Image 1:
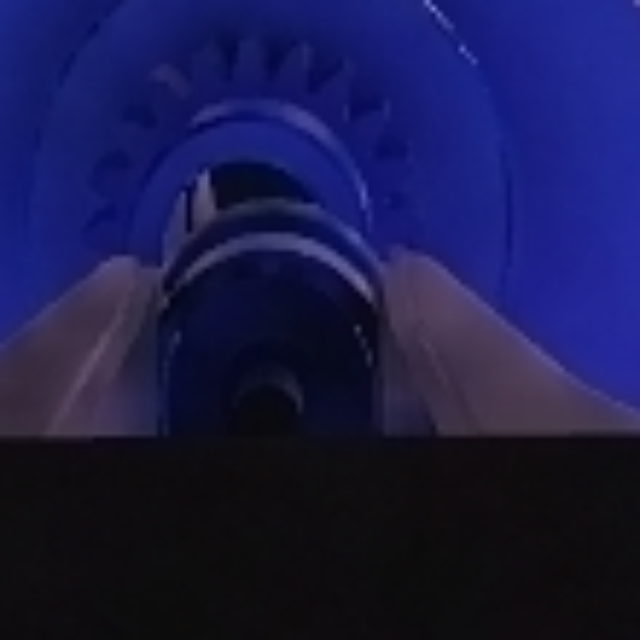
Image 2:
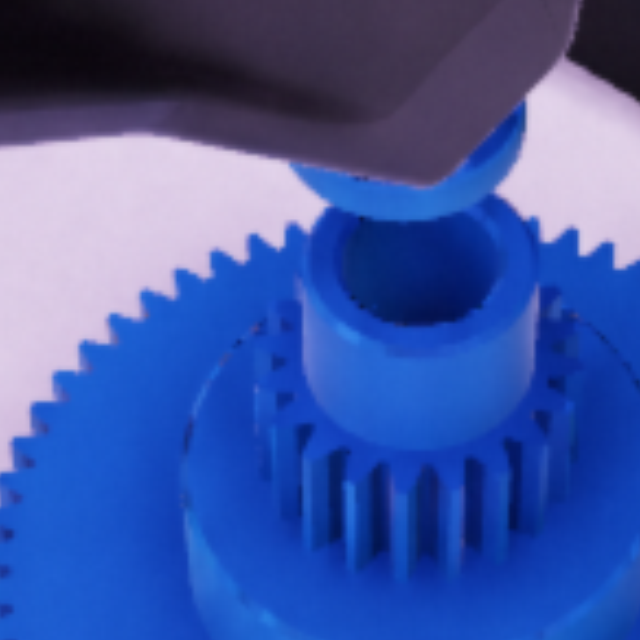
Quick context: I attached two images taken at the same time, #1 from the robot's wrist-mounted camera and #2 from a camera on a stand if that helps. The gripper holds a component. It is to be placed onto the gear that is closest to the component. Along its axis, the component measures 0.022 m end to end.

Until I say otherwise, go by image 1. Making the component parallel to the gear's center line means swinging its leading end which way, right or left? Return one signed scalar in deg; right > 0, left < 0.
1
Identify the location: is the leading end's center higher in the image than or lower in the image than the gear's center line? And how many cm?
0.25 cm lower
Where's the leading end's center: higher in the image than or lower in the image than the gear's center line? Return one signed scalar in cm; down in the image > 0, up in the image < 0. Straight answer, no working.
0.25
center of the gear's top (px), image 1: (245, 255)
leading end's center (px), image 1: (272, 349)
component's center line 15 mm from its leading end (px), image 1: (268, 402)
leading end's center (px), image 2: (402, 129)
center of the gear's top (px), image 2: (420, 257)
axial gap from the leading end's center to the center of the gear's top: 1.58 cm
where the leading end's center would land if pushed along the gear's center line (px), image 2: (401, 296)
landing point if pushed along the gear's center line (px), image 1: (281, 303)
